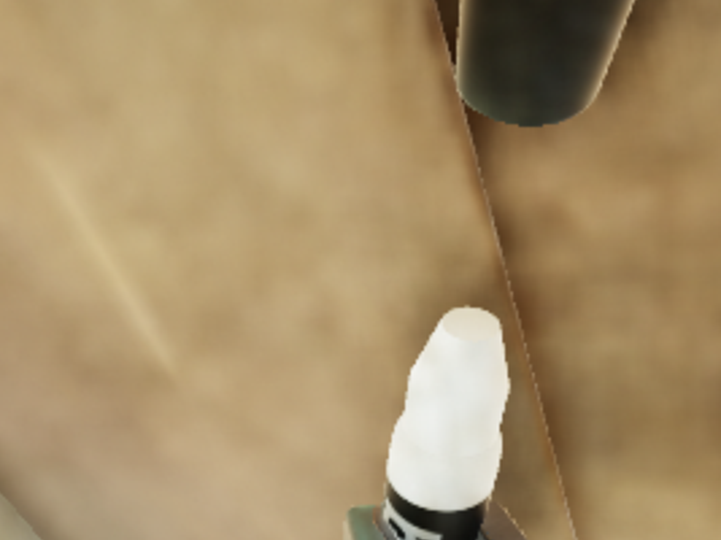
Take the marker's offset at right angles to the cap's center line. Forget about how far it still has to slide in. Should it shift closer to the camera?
No
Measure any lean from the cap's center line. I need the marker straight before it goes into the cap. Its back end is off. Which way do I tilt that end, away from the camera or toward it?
Away from the camera.
